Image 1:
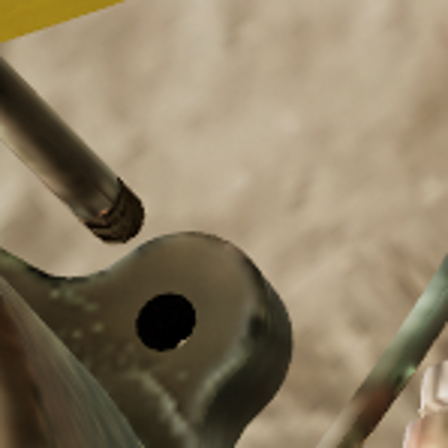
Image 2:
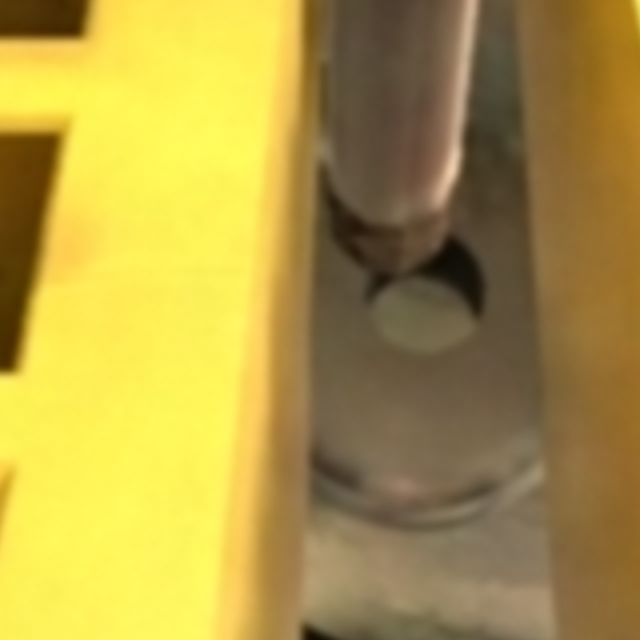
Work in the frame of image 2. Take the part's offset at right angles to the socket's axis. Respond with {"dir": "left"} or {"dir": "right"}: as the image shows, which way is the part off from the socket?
{"dir": "left"}

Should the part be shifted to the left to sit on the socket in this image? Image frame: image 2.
No

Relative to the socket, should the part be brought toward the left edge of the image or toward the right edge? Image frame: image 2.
It should be brought toward the right edge.

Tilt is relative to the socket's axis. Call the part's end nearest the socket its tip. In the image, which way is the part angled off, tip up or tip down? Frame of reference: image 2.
Tip down

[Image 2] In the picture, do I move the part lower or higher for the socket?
Move it higher in the picture.
